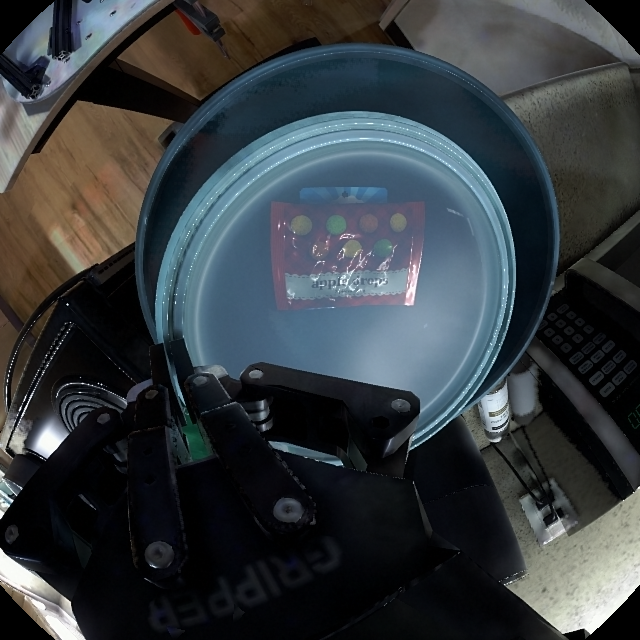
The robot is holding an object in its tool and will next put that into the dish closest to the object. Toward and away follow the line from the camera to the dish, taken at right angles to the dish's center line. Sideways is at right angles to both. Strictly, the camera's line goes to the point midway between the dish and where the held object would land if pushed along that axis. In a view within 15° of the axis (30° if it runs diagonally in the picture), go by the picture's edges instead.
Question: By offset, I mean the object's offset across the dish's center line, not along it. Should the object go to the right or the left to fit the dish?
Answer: It should go to the right.
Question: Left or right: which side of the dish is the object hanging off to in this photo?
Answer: left
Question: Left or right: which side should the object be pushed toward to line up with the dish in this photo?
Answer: right
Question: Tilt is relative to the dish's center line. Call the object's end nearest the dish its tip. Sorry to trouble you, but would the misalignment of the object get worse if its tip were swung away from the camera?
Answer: Yes
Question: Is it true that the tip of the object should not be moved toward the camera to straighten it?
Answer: No
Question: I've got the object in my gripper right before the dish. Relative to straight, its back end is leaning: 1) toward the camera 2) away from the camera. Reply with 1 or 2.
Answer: 1
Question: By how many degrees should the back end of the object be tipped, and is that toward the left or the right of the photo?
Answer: 12°, toward the left.
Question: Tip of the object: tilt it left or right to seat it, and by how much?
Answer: Right by 12°
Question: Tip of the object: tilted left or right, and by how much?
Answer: Left by 12°
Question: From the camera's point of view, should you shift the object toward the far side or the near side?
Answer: The near side
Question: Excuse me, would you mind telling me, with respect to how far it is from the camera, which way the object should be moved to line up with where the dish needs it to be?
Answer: Nearer the camera
